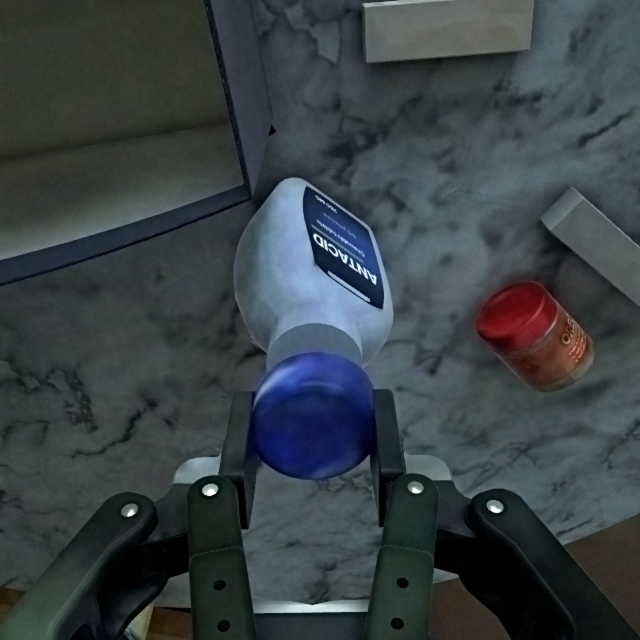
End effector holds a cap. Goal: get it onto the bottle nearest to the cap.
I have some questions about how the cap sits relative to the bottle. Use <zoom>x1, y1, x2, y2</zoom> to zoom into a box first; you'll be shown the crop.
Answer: <zoom>140, 210, 410, 480</zoom>
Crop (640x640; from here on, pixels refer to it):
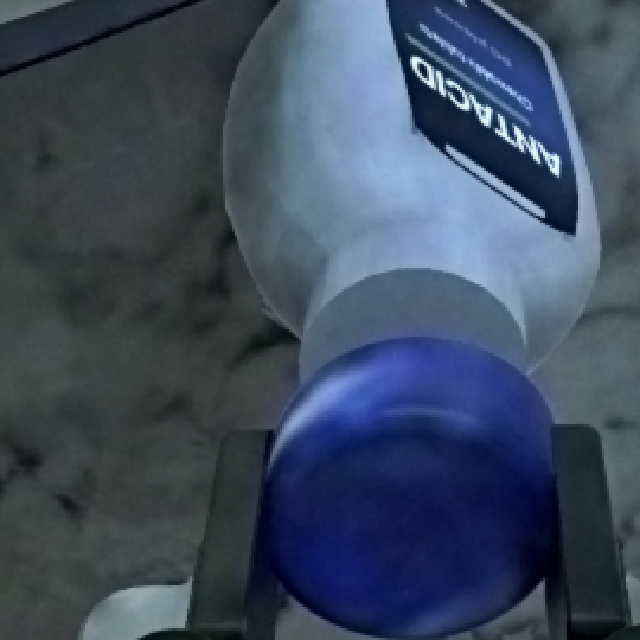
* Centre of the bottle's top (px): [414, 368]
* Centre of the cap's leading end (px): [415, 454]
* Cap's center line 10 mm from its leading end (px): [415, 503]
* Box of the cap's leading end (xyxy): [273, 335, 557, 561]
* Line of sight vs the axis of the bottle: 35°
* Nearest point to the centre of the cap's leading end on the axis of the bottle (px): [416, 508]
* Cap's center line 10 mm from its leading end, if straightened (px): [415, 503]
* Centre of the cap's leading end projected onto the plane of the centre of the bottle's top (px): [413, 319]
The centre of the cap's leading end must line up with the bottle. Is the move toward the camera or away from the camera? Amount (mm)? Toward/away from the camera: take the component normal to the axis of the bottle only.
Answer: 9.3 mm away
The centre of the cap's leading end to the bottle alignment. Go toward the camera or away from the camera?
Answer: Away
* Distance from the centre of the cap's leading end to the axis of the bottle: 9.3 mm
